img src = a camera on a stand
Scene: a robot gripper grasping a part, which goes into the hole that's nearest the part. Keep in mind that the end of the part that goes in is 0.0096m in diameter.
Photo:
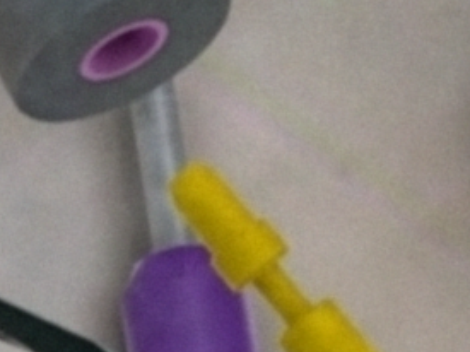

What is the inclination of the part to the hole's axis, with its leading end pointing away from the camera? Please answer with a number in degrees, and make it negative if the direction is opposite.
-17
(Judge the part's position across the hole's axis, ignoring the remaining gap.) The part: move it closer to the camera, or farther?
Farther
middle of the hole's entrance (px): (124, 50)
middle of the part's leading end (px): (182, 172)
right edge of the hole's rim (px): (158, 31)
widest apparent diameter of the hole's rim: 78 px
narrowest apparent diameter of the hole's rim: 33 px
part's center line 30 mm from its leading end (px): (323, 343)
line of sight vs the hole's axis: 65°
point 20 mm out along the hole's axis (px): (189, 167)
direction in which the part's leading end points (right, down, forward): [-0.63, -0.77, 0.07]
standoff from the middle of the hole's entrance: 20.6 mm
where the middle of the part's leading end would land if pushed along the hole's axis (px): (114, 51)
